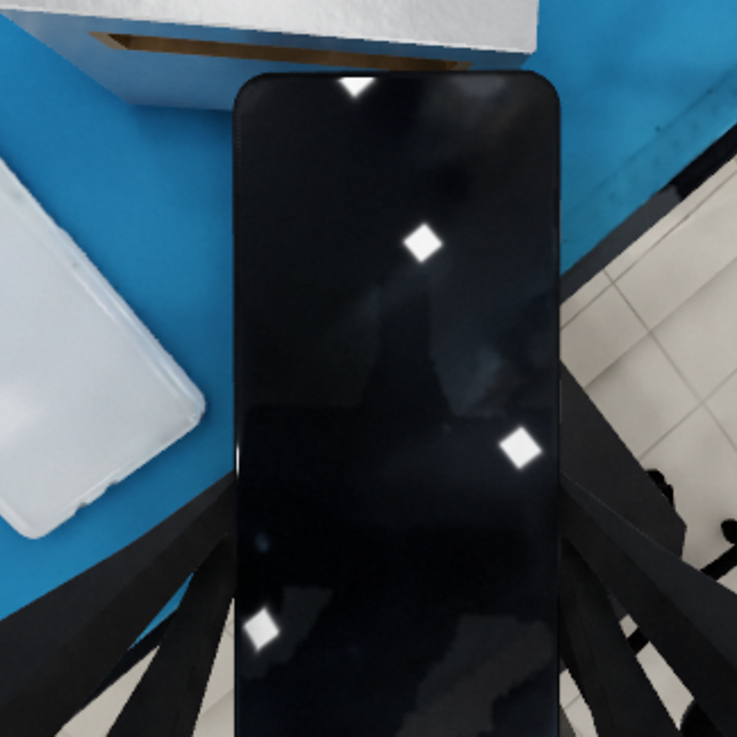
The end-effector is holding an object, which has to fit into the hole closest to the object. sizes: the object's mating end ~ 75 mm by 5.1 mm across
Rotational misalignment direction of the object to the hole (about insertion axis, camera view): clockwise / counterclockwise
counterclockwise
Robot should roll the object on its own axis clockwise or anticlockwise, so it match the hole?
clockwise
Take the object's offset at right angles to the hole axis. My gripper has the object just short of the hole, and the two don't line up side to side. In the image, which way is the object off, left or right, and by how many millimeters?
Right, 24.2 mm
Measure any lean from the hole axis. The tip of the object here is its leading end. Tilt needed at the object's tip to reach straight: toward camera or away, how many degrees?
Toward, 4.8°
